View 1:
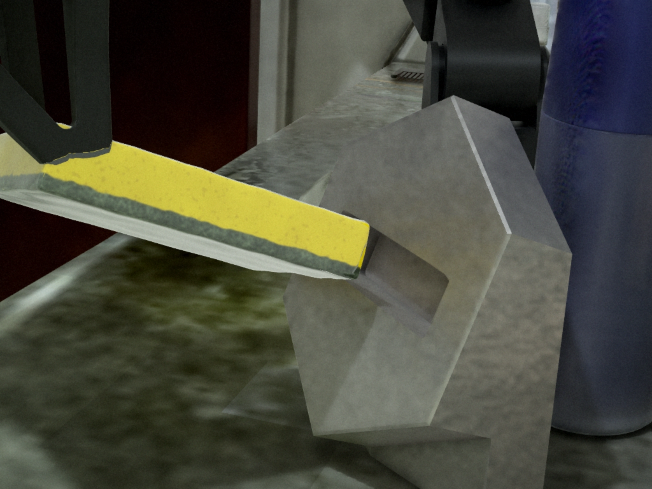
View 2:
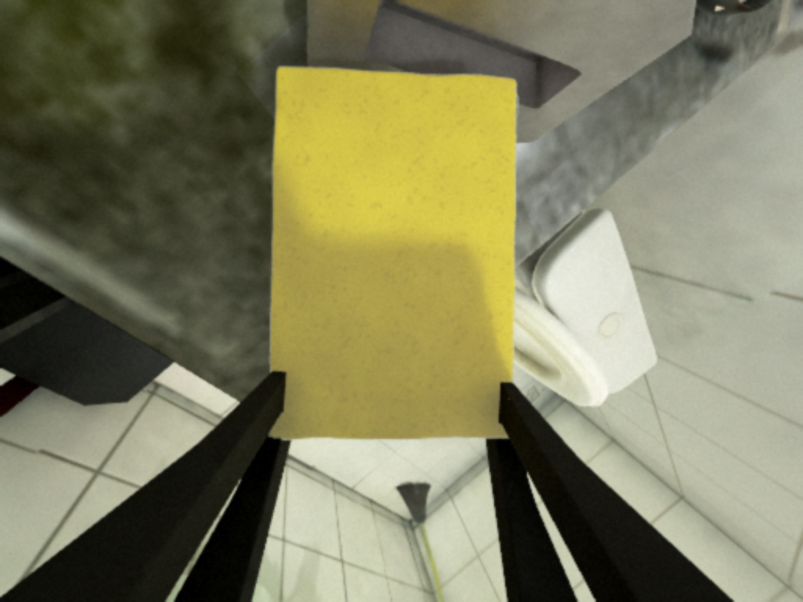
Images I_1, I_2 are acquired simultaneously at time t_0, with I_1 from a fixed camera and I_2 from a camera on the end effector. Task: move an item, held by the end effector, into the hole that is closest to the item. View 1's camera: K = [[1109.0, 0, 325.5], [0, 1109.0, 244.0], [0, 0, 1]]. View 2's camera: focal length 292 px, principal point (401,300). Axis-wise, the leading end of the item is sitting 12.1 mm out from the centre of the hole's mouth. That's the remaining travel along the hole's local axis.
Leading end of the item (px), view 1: (310,249)
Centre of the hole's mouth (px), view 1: (380,269)
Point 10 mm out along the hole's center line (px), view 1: (355,262)
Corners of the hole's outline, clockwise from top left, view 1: (342,208), (451,276), (424,340), (320,262)
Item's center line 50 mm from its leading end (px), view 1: (181,210)
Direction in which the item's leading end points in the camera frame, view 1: [0.82, 0.25, 0.52]
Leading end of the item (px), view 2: (397,91)
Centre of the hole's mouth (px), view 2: (476,65)
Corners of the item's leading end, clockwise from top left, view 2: (273,60), (519,71), (495,116), (296,108)
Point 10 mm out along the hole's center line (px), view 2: (476,95)
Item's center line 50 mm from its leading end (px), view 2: (395,248)
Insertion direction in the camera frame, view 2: [0.01, -1.00, 0.00]
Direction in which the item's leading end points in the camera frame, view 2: [0.02, -1.00, 0.01]
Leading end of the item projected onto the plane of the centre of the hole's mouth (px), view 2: (398,54)
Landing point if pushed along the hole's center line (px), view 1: (339,257)

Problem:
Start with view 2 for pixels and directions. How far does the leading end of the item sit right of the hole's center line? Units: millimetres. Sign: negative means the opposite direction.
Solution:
-25.4

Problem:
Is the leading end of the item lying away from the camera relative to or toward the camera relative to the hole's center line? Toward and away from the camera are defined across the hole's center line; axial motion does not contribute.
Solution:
Toward

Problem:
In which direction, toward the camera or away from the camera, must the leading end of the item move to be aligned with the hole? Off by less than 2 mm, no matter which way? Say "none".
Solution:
Away

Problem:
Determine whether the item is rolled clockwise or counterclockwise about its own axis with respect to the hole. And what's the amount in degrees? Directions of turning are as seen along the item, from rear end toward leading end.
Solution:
Counterclockwise, 17°

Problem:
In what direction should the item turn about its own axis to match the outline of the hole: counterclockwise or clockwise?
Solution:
Clockwise

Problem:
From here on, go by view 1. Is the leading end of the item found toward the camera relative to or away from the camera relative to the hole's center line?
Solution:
Away
